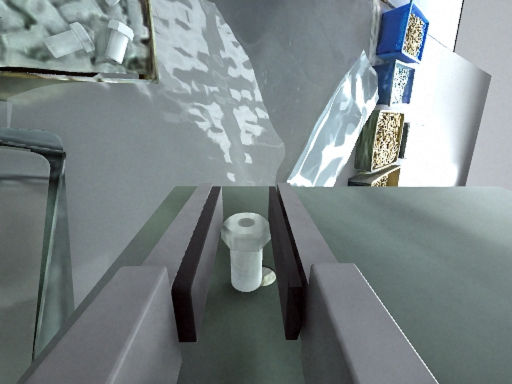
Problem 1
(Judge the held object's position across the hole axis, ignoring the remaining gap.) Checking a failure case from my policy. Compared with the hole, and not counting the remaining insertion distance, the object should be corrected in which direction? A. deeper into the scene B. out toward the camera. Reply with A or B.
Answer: A
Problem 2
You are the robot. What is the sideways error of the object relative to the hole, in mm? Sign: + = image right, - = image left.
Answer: -5.7 mm
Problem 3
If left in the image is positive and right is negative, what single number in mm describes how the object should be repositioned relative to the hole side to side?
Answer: -5.7 mm
